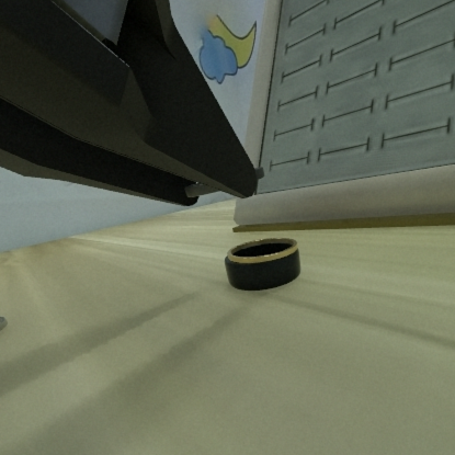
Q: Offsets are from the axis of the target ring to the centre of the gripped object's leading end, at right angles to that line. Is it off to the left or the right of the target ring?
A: left
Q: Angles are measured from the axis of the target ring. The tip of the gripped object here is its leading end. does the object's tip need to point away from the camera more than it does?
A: no
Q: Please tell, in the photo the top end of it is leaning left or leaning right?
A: left
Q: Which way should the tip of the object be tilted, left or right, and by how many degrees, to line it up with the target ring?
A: Left, 4.6 degrees
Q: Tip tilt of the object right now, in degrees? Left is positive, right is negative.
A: -4.6°
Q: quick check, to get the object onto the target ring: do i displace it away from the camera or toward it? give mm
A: away from the camera, 3.7 mm
